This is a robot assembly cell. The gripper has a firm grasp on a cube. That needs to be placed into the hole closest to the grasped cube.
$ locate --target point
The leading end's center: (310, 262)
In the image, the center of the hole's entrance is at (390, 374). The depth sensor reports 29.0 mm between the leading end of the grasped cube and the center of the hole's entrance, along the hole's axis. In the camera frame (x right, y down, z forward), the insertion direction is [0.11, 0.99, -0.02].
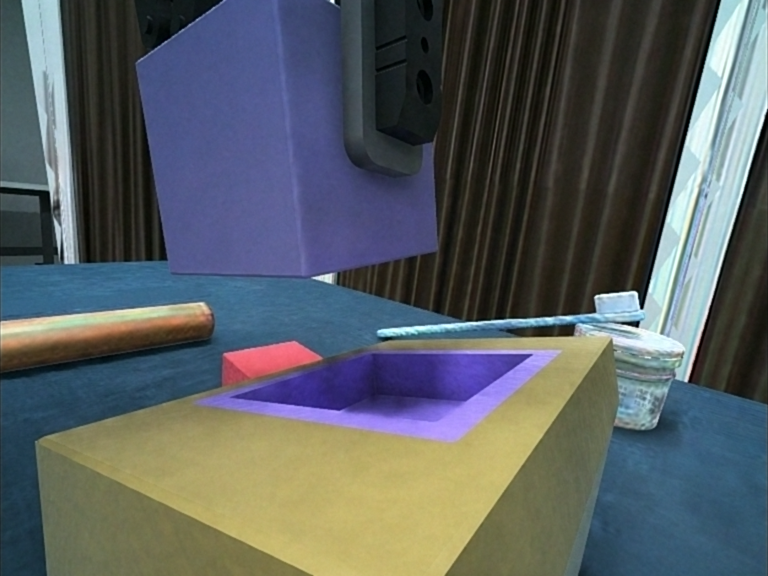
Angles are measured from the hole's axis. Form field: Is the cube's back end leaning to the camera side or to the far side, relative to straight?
The back end leans 10° to the camera side.
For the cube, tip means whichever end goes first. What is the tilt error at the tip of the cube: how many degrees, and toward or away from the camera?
10° away from the camera
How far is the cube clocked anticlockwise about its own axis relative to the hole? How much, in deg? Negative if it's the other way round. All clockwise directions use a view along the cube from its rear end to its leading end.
-1
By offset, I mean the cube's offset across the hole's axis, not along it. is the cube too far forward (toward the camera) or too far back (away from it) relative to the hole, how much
too far back, 15.0 mm
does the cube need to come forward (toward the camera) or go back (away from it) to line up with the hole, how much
forward, 15.0 mm
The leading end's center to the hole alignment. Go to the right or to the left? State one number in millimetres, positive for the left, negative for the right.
-16.7
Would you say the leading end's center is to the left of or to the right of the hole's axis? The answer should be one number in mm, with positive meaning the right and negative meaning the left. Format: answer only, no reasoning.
-16.7
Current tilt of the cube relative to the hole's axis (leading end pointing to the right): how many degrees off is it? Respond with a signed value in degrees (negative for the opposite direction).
-1
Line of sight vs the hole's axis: 78 degrees
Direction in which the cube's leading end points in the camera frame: [0.07, 0.98, 0.16]
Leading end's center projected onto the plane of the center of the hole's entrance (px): (322, 371)
